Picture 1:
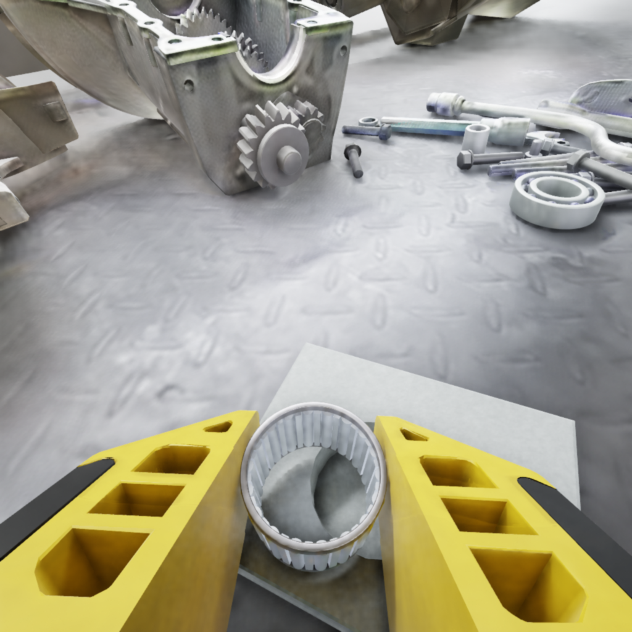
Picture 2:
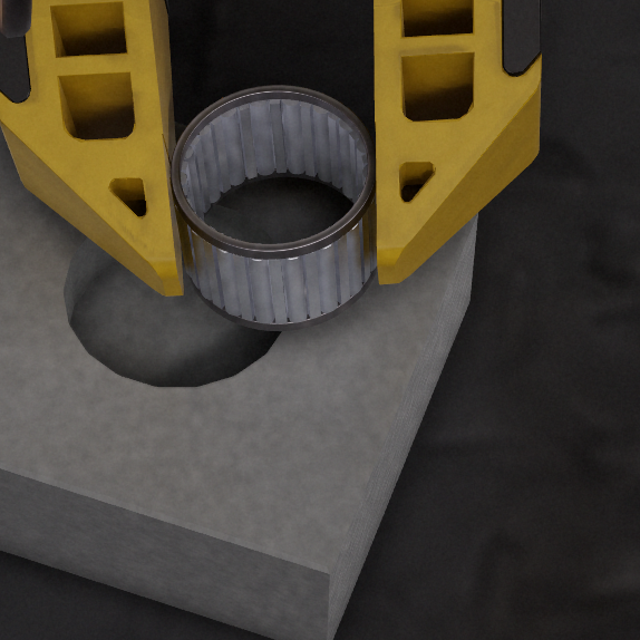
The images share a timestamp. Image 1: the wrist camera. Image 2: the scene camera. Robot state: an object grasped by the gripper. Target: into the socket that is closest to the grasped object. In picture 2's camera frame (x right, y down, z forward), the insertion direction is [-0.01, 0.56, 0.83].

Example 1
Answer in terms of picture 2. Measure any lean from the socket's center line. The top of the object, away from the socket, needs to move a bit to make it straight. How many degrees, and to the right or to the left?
4° to the right
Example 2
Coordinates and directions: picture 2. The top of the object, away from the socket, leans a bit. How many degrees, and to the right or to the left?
4° to the left
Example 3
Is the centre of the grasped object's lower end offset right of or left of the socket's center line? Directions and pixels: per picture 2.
Right
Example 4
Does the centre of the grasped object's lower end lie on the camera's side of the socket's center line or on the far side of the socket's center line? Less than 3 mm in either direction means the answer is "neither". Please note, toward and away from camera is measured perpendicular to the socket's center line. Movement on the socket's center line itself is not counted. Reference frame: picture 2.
Far side
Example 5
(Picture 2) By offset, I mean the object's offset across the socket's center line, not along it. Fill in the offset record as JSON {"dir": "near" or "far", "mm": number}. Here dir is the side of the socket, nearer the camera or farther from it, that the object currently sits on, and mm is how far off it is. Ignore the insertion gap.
{"dir": "far", "mm": 5.9}
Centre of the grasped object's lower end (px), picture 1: x=313, y=499
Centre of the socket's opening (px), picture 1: x=375, y=482
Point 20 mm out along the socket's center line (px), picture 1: x=379, y=450
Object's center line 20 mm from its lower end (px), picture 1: x=313, y=470
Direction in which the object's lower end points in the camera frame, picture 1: [0.00, 0.70, 0.72]
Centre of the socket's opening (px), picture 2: x=178, y=291
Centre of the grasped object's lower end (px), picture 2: x=282, y=250
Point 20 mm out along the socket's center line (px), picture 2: x=176, y=218
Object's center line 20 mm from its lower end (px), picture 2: x=274, y=175
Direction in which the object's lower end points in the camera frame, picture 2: [0.07, 0.56, 0.83]
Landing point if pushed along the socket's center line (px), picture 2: x=282, y=260
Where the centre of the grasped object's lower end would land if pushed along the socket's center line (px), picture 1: x=314, y=503
